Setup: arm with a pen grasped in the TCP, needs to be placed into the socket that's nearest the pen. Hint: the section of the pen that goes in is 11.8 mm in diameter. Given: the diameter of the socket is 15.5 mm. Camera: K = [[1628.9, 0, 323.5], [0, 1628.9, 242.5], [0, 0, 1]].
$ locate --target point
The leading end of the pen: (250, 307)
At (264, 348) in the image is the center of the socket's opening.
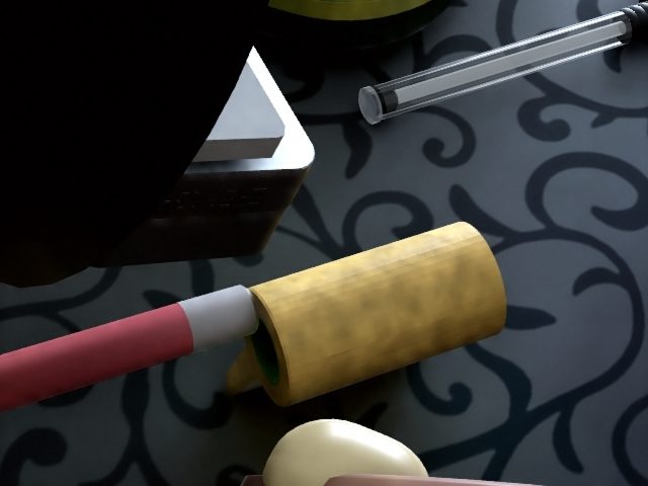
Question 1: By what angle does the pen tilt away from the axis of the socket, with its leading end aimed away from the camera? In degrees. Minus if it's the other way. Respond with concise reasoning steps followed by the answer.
If it were straight, the pen would be seen about 74° from end-on
It's seen about 73° from end-on
Its rear end leans 74 - 73 = 1° closer to the camera, so its leading end points farther from the camera
Answer: 1
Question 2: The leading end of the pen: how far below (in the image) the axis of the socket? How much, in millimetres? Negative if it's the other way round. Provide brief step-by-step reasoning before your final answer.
Leading end at (250, 307), socket at (264, 348)
Gap along the axis ≈ 0.3 mm
Pushed straight in, it lands at (251, 307)
Its miss has a component of 42.6 px up in the image
Scale that way ≈ 4.52 px/mm
Offset = 42.6 / 4.52 = 9.4 mm
Answer: -9.4
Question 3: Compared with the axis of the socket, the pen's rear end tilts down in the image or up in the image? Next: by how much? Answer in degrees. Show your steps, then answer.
Leading end at (250, 307)
50 mm back along its center line: (33, 373)
If it were straight, that would be at (33, 376)
The difference has a component of 2.8 px up in the image
At about 4.74 px/mm, that's 2.8 / 4.74 = 0.6 mm
Its rear end leans asin(0.6 / 50) = 1° that way, so its leading end points down in the image
Answer: up, 1 degree
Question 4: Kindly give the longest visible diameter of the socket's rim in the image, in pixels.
70 px
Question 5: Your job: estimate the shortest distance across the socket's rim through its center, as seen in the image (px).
19 px
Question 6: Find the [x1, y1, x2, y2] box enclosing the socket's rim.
[250, 314, 278, 381]
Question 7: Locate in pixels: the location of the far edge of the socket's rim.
(255, 350)
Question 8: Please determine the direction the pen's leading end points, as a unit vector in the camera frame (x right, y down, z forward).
[0.90, -0.26, 0.35]
